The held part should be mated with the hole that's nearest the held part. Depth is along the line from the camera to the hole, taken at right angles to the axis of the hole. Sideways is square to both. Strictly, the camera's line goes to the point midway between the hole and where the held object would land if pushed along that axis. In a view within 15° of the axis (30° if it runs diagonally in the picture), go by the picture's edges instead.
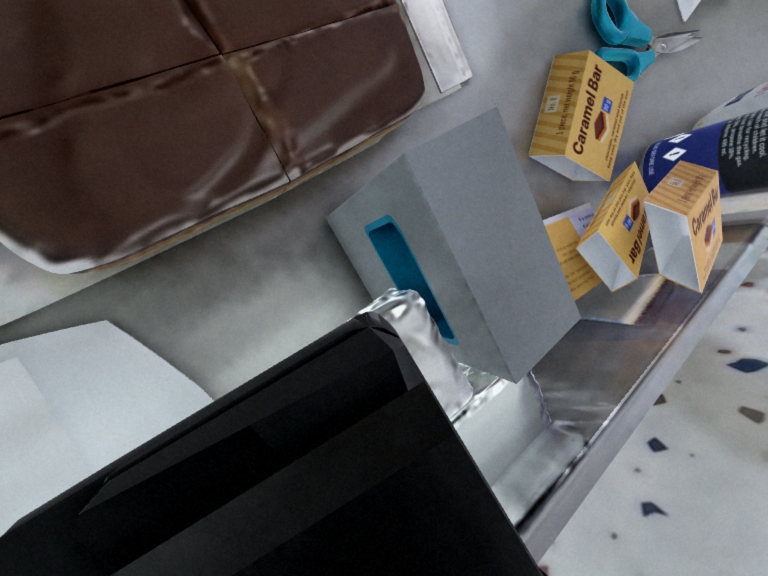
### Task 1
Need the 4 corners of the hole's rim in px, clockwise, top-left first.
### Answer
[366, 231], [393, 220], [457, 341], [421, 331]

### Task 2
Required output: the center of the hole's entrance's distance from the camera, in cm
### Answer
13.9 cm

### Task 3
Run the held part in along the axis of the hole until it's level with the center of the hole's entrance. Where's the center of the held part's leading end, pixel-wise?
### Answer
[443, 331]

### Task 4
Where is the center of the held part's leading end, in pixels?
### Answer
[435, 337]

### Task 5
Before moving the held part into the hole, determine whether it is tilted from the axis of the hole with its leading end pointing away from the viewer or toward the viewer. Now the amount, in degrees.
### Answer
toward, 2 deg

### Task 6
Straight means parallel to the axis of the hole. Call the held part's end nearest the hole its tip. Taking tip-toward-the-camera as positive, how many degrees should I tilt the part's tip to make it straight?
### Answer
-2 degrees

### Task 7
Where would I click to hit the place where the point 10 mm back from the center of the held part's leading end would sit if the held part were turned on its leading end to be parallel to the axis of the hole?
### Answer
[419, 350]

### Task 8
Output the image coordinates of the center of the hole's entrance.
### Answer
[409, 284]

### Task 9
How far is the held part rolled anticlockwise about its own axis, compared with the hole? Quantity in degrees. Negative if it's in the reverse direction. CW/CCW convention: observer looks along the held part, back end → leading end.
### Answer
-1

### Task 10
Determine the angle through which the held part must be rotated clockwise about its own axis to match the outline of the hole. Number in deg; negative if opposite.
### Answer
-1

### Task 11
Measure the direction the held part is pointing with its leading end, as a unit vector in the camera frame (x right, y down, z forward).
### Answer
[0.78, -0.55, 0.31]

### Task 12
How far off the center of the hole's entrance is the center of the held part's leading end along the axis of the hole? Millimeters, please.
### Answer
5.0 mm

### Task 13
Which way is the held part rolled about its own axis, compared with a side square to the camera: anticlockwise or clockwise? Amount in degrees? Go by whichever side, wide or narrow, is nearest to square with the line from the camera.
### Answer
clockwise, 30 deg

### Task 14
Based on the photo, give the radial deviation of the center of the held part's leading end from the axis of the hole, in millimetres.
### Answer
26.1 mm
